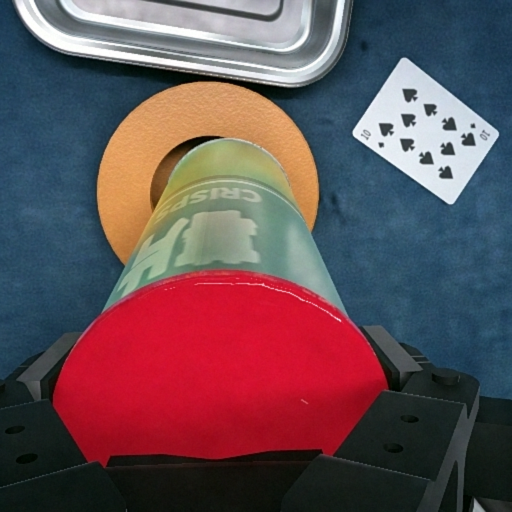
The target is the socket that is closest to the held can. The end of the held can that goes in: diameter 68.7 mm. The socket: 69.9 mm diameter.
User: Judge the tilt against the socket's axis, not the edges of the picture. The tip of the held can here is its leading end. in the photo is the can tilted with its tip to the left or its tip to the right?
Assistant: right
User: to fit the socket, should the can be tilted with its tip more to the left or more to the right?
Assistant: left
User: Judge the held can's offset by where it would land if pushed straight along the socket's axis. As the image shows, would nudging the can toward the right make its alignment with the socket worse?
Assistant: Yes
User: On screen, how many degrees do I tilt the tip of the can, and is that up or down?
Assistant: 6.6°, down
